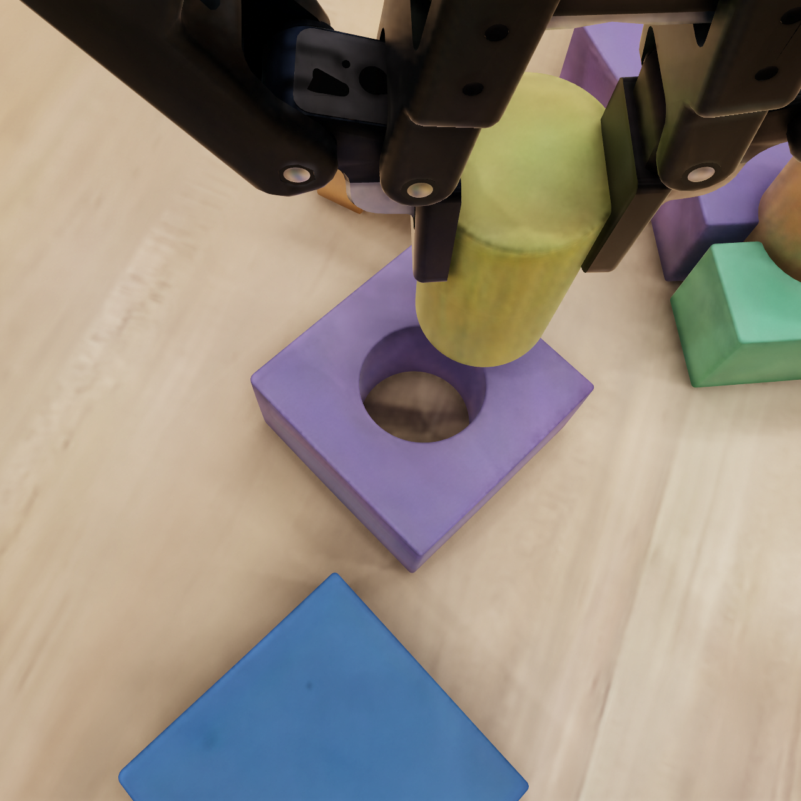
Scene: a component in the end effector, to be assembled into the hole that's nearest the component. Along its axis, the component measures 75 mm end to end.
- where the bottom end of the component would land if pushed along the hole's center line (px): (471, 339)

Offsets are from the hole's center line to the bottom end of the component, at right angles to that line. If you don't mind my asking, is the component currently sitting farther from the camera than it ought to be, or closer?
farther

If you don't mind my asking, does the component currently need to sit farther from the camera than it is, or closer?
closer

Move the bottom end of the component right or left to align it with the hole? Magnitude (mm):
left, 11.3 mm

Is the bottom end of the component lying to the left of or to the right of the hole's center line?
right

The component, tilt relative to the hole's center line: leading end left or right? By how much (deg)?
0°
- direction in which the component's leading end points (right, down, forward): [-0.01, 0.23, 0.97]
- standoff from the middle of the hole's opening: 23.4 mm

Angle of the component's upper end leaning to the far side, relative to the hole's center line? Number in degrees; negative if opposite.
-8
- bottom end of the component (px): (482, 303)
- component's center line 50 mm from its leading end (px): (507, 222)
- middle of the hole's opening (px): (422, 382)
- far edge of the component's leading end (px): (497, 242)
